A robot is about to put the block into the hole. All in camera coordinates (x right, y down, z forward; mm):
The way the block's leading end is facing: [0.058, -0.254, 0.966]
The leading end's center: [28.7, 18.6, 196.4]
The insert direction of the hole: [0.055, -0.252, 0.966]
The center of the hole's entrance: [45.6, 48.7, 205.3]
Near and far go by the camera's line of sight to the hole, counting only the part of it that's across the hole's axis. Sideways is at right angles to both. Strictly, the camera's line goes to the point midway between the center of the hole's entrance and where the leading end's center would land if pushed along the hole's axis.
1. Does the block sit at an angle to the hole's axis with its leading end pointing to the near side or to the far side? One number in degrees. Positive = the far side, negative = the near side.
0.0
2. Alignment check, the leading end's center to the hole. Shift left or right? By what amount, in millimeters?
Right, 6.4 mm
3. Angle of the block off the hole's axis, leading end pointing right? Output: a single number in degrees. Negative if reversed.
0.2
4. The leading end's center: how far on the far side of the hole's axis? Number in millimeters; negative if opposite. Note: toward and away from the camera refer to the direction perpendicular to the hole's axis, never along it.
-35.0
